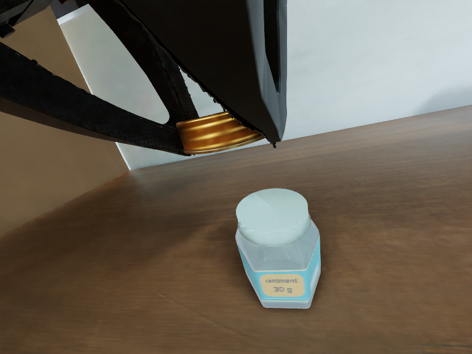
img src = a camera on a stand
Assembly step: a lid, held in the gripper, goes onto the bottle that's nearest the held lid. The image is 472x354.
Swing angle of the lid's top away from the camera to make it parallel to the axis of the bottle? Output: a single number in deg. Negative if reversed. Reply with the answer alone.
1

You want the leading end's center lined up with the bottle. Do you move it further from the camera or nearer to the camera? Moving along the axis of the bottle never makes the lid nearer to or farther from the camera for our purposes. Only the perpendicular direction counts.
nearer

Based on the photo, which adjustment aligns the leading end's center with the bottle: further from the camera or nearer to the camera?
nearer

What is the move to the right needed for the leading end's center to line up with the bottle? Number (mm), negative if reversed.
12.2

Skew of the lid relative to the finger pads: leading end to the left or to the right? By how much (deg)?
0°

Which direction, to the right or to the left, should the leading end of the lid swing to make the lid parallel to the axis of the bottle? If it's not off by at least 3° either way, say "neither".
neither
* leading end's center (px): (229, 139)
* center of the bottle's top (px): (269, 205)
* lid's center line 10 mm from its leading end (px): (223, 115)
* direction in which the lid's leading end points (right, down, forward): [0.21, 0.90, 0.39]
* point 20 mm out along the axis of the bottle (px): (263, 167)
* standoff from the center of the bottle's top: 34.9 mm
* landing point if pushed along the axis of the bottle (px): (245, 205)
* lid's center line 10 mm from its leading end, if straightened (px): (223, 115)
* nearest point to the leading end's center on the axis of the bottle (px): (257, 134)
